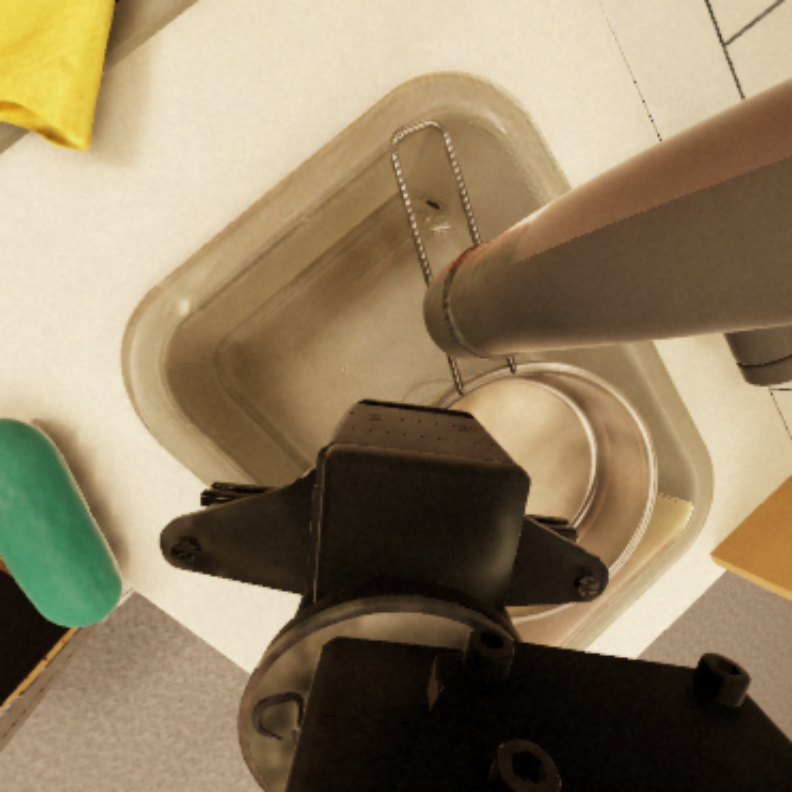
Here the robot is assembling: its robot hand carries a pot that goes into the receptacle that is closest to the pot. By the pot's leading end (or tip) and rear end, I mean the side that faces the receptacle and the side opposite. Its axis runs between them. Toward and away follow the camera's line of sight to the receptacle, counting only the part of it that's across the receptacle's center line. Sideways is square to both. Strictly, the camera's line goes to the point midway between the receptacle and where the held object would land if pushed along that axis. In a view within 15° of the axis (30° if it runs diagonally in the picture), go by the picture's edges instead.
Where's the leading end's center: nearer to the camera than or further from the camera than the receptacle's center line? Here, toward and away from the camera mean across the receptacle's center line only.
further
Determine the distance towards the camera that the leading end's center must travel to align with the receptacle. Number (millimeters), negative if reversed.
+5
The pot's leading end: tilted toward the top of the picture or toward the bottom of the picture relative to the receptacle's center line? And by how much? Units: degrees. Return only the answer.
8.4 deg up
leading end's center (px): (501, 478)
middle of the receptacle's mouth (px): (489, 449)
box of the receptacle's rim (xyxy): [117, 65, 720, 715]
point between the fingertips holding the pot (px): (396, 474)
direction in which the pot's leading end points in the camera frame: [-0.18, -0.33, 0.93]
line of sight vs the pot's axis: 28.2 deg
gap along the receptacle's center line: 12 mm
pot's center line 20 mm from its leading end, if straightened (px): (524, 491)
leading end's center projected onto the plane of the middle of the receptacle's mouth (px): (489, 471)
